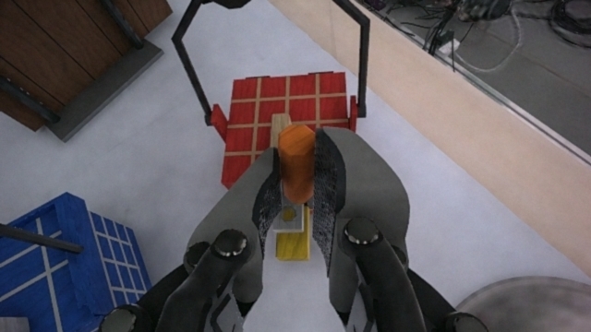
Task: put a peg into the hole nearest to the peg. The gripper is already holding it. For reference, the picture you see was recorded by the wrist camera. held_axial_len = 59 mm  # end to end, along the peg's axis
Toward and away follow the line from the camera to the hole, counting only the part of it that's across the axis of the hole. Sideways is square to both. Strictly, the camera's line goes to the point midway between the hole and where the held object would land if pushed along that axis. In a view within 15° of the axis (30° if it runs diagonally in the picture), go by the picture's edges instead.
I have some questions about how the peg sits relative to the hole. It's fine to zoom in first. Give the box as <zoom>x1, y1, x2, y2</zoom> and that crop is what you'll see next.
<zoom>250, 150, 350, 250</zoom>
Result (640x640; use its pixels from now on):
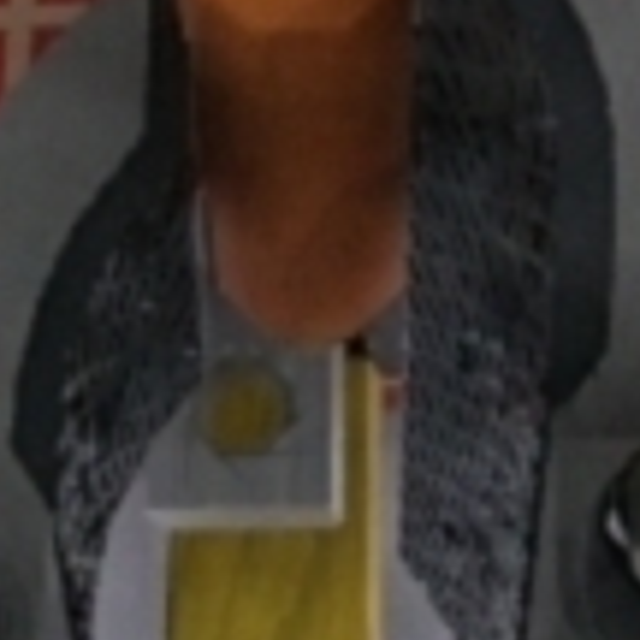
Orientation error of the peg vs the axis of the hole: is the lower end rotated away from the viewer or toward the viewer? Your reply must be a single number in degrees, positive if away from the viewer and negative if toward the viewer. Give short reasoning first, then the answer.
Lower end at (314, 335)
30 mm back along its center line: (307, 166)
If it were straight, that would be at (260, 188)
The difference has a component of 2.5 px away from the viewer
At about 14.01 px/mm, that's 2.5 / 14.01 = 0.2 mm
Its tail end leans asin(0.2 / 30) = 0° that way
Final answer: 0
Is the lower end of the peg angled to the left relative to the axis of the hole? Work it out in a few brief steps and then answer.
Lower end at (314, 335)
30 mm back along its center line: (307, 166)
If it were straight, that would be at (260, 188)
The difference has a component of 53.3 px to the right
At about 15.32 px/mm, that's 53.3 / 15.32 = 3.5 mm
Its tail end leans asin(3.5 / 30) = 7° that way, so its lower end points to the left
Final answer: yes
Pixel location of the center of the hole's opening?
(240, 405)
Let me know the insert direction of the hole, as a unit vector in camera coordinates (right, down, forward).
[0.13, 0.42, 0.90]
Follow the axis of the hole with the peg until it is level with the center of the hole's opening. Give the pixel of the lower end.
(337, 397)
